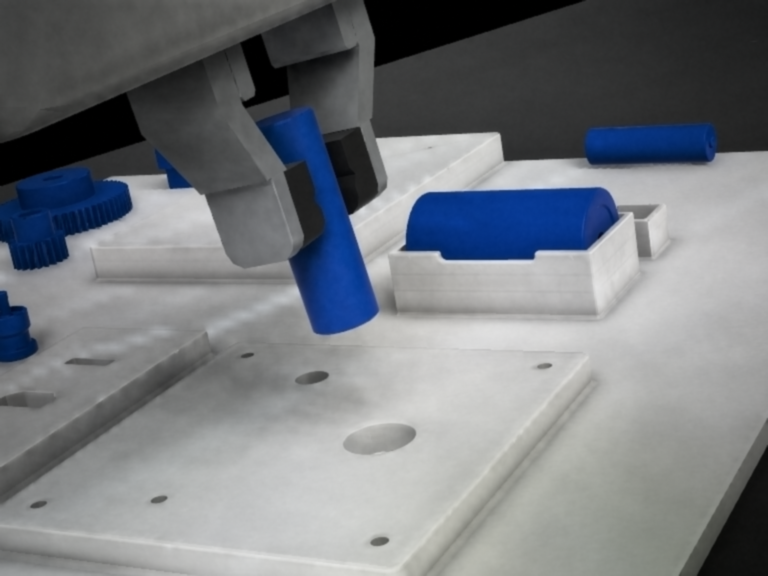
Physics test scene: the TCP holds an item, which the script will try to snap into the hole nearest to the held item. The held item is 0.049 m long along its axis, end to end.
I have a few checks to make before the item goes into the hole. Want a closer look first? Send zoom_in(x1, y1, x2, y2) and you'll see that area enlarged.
zoom_in(80, 110, 530, 560)
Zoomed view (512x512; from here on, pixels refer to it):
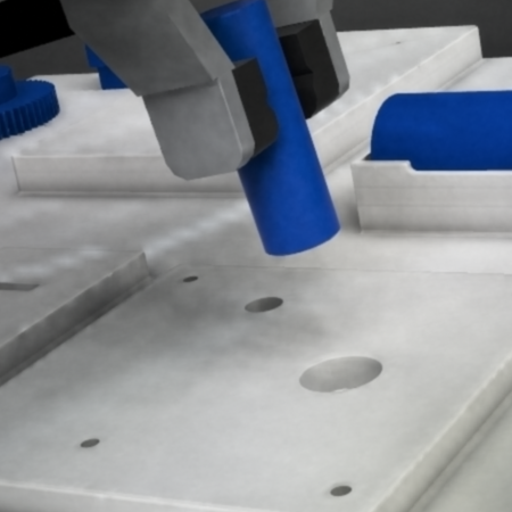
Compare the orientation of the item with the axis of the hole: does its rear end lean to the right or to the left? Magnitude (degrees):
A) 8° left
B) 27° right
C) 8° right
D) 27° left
A
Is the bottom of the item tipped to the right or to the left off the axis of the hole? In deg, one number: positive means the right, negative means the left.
8
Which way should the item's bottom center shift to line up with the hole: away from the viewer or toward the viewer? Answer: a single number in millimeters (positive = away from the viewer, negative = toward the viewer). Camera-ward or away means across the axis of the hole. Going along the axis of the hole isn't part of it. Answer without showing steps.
-0.7
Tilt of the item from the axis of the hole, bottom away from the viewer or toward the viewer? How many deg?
Toward, 3°
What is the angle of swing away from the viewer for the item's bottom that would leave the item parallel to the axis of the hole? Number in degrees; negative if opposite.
3
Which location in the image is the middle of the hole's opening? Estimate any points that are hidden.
(340,373)
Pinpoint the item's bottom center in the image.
(303,240)
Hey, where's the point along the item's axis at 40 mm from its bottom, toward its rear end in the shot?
(239,53)
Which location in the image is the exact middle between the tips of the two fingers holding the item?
(269,142)
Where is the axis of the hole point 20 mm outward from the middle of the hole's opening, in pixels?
(324,283)
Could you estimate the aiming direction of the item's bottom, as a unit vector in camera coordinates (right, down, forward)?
[0.30, 0.92, 0.25]
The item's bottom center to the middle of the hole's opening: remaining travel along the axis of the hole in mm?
29.5 mm
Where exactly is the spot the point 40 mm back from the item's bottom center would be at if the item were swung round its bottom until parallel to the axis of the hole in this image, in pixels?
(268,47)
